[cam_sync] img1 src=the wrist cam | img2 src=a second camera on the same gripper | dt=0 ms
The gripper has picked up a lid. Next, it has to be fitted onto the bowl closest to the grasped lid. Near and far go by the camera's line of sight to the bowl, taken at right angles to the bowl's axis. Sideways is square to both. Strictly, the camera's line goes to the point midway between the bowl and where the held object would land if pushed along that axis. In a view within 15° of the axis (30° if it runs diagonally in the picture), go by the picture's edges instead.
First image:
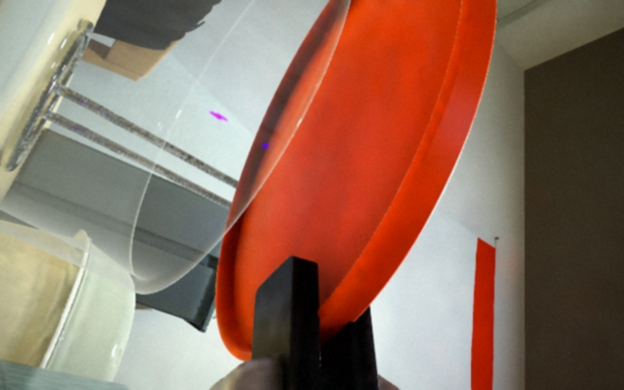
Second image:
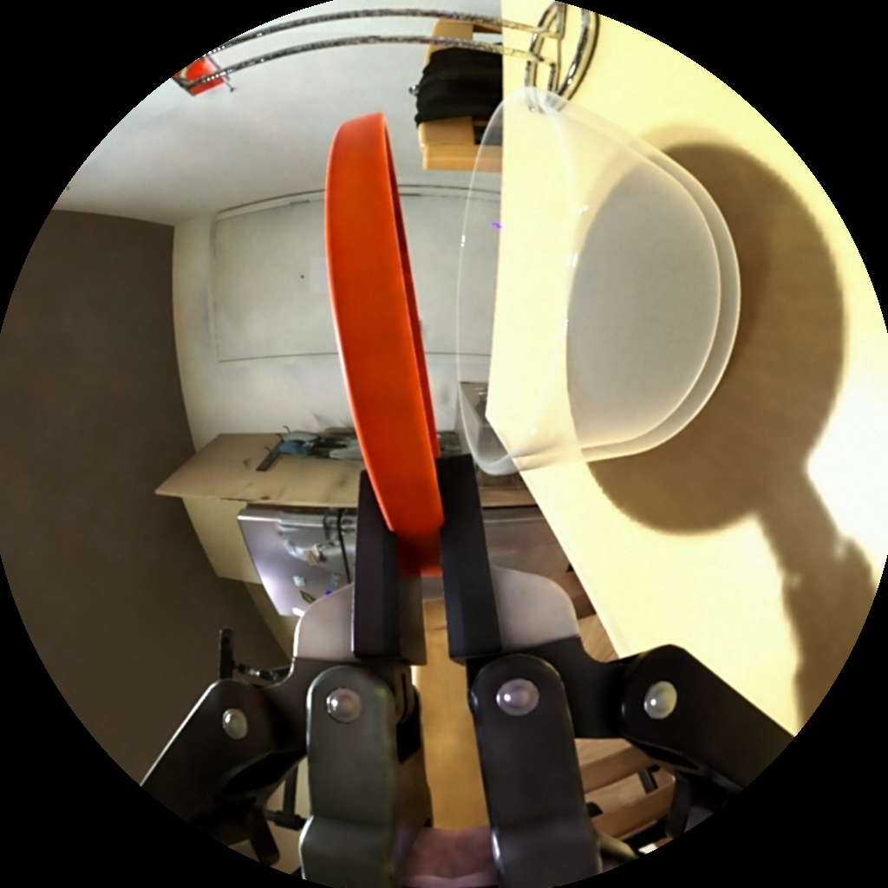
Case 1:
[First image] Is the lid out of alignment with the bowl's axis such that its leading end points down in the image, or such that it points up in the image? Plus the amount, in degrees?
6.8° down
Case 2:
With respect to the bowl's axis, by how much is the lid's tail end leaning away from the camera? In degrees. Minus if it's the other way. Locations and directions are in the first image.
-8.2
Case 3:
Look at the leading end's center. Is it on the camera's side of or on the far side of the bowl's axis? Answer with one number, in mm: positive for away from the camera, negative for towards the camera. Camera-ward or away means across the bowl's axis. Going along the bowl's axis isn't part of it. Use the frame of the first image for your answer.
-26.9
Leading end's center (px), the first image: (301, 134)
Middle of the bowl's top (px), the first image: (220, 108)
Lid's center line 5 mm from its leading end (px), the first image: (312, 140)
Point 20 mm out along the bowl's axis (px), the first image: (261, 133)
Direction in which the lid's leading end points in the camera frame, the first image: [-0.86, -0.36, -0.36]
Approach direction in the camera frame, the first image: [-0.76, -0.42, -0.50]
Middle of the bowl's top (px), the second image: (483, 277)
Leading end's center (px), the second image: (421, 342)
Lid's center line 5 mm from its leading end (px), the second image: (407, 344)
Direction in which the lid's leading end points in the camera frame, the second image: [0.99, -0.16, 0.01]
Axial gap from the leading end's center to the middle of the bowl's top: 23.4 mm
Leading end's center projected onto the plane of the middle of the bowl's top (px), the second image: (483, 345)
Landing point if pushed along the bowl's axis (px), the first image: (248, 100)
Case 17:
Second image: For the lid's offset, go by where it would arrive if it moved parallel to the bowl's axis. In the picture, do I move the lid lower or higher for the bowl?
Move it higher in the picture.
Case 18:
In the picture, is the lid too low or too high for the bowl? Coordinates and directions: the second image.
It's too low in the picture.
